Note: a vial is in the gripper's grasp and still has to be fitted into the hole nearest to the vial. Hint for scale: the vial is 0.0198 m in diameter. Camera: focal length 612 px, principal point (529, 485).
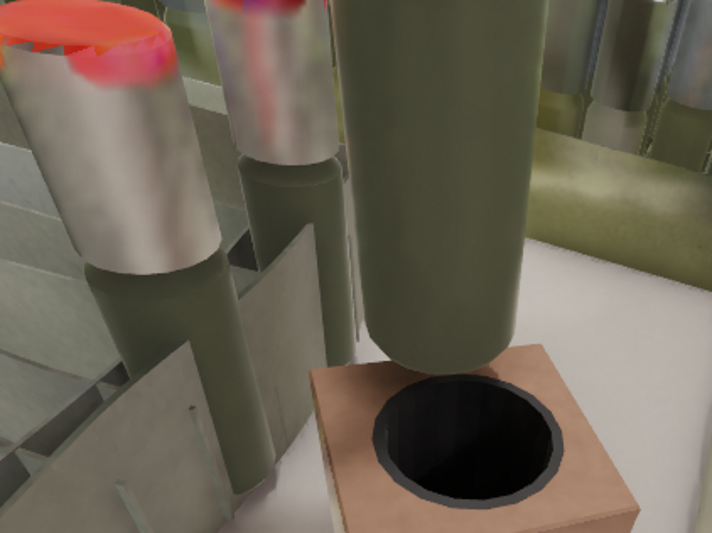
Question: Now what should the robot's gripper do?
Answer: Tilt the vial's upper end 2 degrees right, pivoting on its leading end. Move the vial 5 mm right and 10 mm toward the camera. Then slide it straight in.

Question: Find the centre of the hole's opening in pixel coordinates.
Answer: (470, 435)

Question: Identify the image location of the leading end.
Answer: (441, 334)

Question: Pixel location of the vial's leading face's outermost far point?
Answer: (445, 296)

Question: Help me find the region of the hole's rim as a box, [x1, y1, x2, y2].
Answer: [384, 380, 552, 499]

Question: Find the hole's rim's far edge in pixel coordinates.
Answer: (472, 380)

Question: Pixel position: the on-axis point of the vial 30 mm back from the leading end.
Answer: (441, 83)

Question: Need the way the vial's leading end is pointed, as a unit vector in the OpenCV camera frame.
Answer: [-0.10, 0.66, 0.74]

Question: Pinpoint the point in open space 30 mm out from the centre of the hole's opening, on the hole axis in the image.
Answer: (490, 227)

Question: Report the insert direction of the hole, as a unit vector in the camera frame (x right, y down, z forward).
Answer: [-0.14, 0.65, 0.75]

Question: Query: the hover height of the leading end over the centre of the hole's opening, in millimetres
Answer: 9 mm

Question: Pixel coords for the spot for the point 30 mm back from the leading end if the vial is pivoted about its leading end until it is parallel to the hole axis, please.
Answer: (452, 86)

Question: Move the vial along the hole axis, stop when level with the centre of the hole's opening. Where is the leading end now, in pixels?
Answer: (439, 386)

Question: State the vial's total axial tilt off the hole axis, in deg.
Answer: 2 degrees
